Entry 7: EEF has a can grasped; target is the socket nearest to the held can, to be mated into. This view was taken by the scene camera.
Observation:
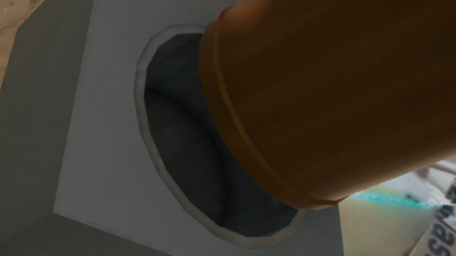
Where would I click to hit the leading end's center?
(275, 107)

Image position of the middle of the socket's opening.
(232, 129)

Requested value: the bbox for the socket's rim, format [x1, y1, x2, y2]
[143, 33, 304, 237]

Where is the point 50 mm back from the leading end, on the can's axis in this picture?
(415, 32)

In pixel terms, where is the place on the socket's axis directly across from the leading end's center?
(262, 112)

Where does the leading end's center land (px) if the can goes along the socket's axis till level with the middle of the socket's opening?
(245, 123)

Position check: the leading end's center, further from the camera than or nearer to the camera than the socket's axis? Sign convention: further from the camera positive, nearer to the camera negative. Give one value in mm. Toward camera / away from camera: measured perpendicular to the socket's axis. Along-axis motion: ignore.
8.0

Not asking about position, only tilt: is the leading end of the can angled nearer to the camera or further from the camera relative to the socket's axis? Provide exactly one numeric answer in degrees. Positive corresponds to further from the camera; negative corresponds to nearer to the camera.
-1

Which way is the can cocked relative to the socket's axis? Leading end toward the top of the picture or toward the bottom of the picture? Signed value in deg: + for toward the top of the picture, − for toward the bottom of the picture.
0

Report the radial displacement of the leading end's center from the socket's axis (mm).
8.0 mm
